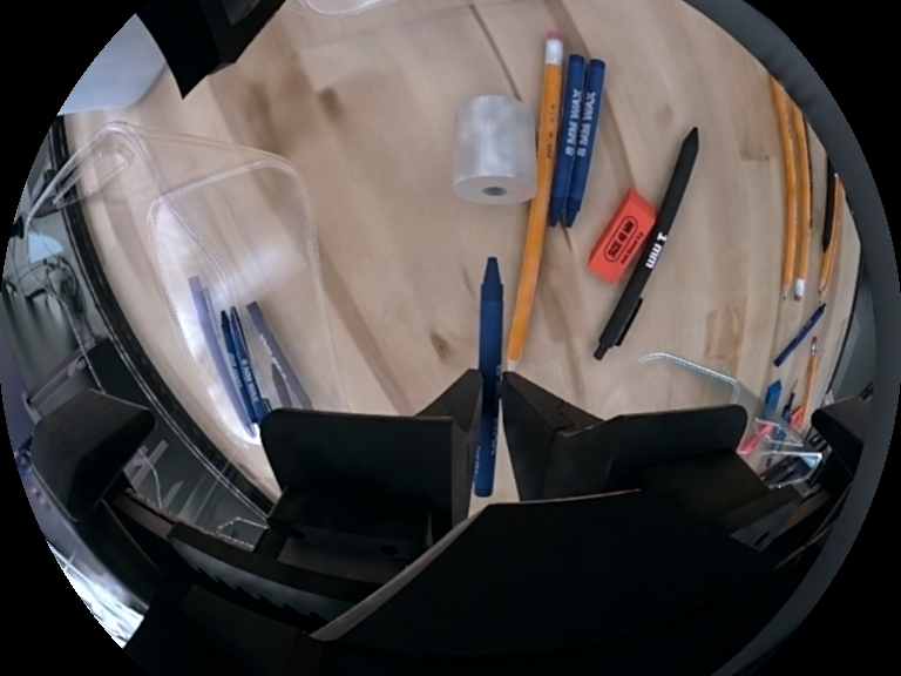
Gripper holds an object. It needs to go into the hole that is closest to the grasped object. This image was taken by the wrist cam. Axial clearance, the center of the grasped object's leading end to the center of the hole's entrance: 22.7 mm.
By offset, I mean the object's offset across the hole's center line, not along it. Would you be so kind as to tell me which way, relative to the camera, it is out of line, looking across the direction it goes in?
Away from the camera
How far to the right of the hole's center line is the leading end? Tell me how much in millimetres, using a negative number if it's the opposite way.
-0.5
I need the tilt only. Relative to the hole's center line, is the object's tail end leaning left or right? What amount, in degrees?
Right, 1°
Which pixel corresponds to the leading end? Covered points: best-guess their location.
[492, 256]
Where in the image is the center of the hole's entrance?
[494, 191]
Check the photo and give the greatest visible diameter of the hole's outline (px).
26 px
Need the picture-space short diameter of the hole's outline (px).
9 px
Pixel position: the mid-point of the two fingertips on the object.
[488, 384]
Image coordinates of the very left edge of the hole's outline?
[481, 191]
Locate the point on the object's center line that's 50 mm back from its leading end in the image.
[488, 402]
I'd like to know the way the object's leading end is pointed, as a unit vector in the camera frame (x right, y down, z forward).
[0.01, -0.99, -0.12]
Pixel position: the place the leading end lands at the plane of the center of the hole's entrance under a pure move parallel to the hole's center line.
[493, 193]
